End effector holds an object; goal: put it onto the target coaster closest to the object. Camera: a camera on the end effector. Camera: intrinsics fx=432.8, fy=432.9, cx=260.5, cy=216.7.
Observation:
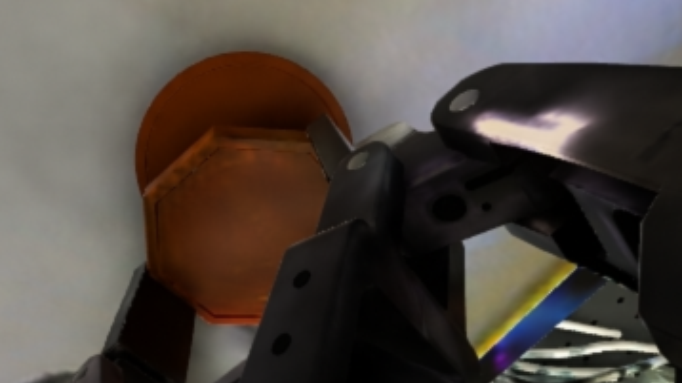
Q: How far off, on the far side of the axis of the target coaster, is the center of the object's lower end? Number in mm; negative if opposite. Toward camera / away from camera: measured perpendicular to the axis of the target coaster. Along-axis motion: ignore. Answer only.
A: 17
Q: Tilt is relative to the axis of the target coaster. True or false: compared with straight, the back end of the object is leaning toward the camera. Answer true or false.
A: false
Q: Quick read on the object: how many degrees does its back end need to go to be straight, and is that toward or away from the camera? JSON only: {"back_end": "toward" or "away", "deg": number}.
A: {"back_end": "toward", "deg": 7}
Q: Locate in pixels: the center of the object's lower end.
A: [255, 230]
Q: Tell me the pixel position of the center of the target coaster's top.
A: [245, 168]
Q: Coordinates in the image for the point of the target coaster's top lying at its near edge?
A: [228, 50]
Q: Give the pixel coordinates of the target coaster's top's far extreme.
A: [259, 264]
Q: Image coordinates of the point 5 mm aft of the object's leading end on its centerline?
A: [256, 239]
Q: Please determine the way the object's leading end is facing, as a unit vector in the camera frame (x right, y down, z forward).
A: [-0.08, -0.50, 0.86]
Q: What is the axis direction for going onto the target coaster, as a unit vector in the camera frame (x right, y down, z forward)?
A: [-0.07, -0.39, 0.92]
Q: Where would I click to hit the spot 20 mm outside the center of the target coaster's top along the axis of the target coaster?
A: [248, 190]
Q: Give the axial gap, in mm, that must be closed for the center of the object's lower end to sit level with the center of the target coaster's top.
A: 8 mm
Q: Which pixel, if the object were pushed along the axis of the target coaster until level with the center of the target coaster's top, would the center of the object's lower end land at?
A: [253, 219]
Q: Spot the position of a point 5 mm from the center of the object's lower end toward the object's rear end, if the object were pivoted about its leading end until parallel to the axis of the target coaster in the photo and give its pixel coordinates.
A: [256, 237]
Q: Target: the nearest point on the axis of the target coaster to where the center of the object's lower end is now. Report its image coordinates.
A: [246, 177]
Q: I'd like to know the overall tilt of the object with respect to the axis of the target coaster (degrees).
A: 7
